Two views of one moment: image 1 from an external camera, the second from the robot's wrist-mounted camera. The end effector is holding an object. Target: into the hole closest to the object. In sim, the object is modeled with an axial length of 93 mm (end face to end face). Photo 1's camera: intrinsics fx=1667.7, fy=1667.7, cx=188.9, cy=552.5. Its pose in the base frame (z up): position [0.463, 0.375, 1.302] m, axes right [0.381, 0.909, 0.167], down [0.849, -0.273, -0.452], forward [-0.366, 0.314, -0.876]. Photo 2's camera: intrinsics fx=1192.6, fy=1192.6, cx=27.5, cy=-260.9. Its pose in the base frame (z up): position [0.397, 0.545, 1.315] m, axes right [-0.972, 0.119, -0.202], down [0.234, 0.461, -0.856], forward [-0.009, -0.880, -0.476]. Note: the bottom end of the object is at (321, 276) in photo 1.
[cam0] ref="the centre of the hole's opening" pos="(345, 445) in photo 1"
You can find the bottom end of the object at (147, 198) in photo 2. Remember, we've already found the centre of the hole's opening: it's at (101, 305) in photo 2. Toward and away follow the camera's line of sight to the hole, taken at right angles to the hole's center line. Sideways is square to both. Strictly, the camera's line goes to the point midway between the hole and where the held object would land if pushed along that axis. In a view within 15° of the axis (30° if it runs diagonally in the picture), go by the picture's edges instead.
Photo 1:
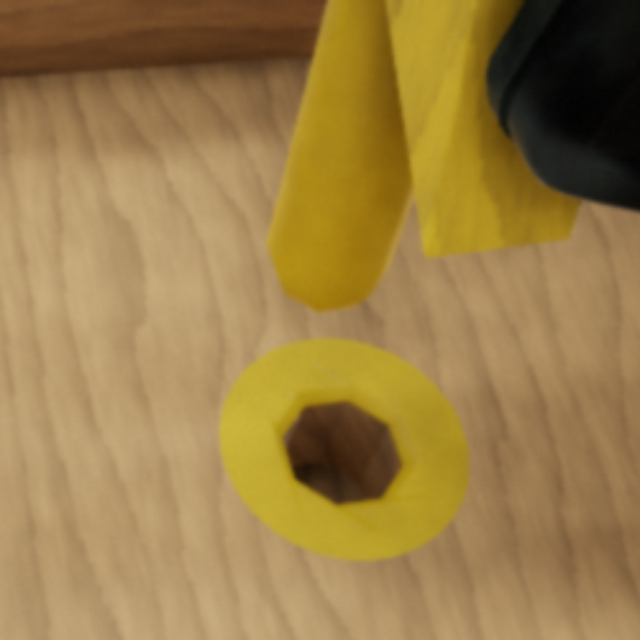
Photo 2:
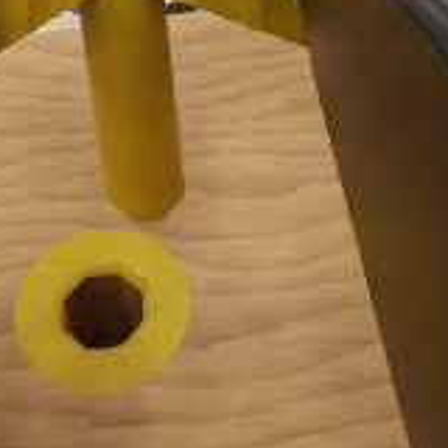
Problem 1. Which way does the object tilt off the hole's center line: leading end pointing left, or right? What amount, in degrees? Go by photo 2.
4° left

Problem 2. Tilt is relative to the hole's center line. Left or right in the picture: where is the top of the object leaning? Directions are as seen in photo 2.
Right

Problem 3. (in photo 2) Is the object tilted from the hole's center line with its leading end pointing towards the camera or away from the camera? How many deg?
1° towards

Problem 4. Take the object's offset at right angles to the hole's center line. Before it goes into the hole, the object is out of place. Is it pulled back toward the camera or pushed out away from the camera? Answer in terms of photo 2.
Pushed out

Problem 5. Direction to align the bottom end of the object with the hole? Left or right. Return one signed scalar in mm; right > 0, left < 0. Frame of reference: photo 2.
-9.2

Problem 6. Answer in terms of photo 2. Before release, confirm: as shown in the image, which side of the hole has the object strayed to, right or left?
Right

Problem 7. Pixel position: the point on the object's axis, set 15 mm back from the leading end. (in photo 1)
(358, 154)

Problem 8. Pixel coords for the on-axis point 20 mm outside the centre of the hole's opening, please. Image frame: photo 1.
(406, 322)

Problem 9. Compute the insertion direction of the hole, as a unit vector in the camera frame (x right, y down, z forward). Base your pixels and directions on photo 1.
[-0.17, 0.45, 0.88]

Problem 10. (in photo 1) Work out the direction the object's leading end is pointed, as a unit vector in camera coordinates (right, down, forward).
[-0.13, 0.51, 0.85]

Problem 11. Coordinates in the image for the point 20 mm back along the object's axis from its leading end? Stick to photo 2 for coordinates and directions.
(132, 84)

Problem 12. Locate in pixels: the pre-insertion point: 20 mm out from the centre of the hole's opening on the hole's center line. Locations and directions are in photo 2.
(74, 205)

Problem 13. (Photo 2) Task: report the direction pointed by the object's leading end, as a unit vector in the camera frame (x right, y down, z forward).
[0.14, 0.88, 0.46]

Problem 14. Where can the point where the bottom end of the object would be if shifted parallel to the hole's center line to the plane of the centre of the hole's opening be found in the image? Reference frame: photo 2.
(164, 273)

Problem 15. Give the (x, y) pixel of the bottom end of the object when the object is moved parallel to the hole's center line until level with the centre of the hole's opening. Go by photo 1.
(283, 372)

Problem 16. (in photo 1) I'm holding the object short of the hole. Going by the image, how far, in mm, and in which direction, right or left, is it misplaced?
8.2 mm, left
